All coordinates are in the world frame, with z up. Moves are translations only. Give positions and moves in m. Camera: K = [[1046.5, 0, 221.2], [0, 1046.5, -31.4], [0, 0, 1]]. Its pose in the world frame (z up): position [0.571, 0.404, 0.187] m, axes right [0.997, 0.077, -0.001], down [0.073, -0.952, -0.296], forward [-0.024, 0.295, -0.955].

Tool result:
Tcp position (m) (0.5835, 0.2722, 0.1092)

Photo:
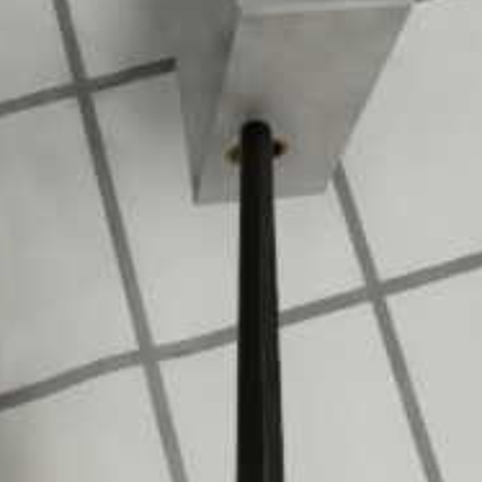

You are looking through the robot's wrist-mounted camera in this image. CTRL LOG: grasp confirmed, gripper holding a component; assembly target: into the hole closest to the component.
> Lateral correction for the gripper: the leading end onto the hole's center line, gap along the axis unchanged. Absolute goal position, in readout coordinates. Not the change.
(0.5842, 0.2696, 0.1004)
